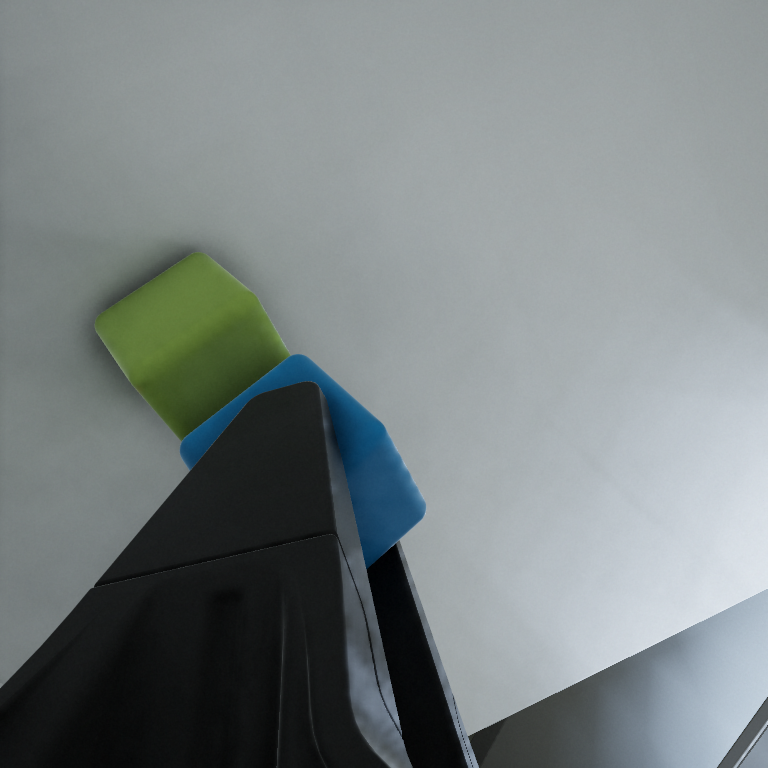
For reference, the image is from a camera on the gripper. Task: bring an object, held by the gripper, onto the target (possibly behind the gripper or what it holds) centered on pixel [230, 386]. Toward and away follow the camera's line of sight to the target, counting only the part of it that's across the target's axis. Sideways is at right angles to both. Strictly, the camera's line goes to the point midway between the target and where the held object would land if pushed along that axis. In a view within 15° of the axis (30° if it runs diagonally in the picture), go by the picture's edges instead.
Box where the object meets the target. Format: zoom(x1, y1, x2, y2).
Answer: zoom(50, 180, 460, 590)
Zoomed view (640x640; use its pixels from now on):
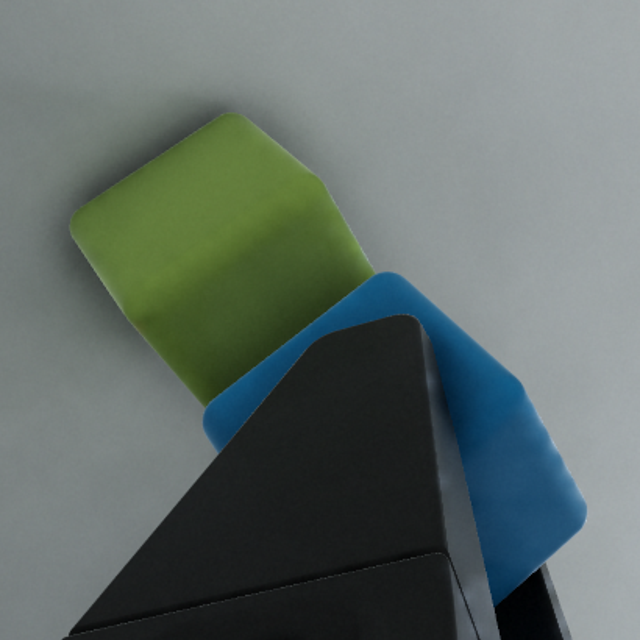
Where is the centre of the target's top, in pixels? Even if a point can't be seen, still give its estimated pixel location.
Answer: (281, 321)
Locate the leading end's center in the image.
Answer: (342, 400)
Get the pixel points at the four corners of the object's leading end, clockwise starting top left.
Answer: (187, 407), (383, 256), (468, 395), (306, 529)
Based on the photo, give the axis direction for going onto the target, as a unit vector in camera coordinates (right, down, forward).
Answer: [-0.58, -0.46, 0.68]
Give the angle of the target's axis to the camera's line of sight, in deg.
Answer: 37.8°
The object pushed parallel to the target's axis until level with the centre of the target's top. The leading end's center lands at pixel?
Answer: (300, 353)
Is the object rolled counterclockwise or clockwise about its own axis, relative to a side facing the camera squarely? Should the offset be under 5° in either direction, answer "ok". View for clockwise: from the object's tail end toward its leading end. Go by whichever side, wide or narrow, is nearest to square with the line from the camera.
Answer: ok
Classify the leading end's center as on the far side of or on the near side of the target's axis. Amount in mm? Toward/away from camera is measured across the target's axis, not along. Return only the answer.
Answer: far side, 5.4 mm
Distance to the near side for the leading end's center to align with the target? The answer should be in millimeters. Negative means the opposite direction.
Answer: 5.4
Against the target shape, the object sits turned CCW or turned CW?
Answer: CCW
